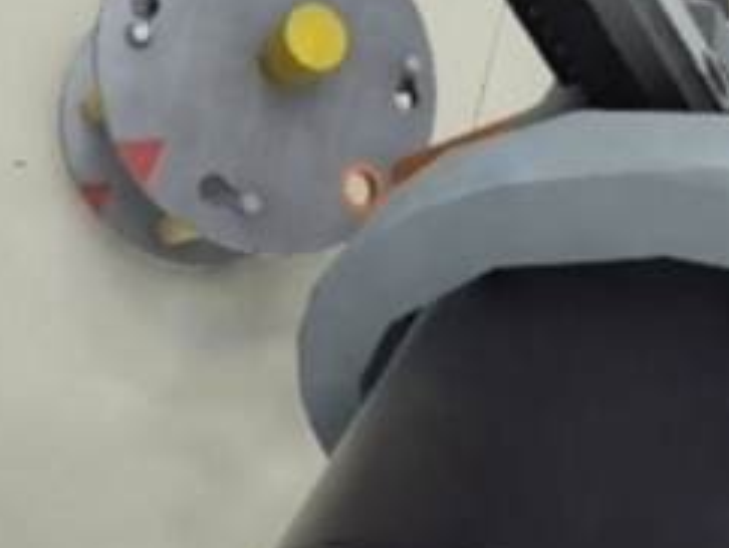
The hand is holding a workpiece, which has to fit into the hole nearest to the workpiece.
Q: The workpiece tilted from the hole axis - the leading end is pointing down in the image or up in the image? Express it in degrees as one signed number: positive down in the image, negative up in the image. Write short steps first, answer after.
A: Leading end at (400, 176)
10 mm back along its center line: (416, 171)
If it were straight, that would be at (416, 172)
The difference has a component of 0.8 px up in the image
At about 3.05 px/mm, that's 0.8 / 3.05 = 0.3 mm
Its tail end leans asin(0.3 / 10) = 2° that way, so its leading end points down in the image
Answer: +2
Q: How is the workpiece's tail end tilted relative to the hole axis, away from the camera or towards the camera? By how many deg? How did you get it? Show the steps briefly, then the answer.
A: Leading end at (400, 176)
10 mm back along its center line: (416, 171)
If it were straight, that would be at (416, 172)
The difference has a component of 0.1 px away from the camera
At about 2.48 px/mm, that's 0.1 / 2.48 = 0.0 mm
Its tail end leans asin(0.0 / 10) = 0° that way
Answer: 0°
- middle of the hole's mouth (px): (361, 187)
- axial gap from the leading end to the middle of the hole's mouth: 19.6 mm
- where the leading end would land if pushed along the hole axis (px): (371, 185)
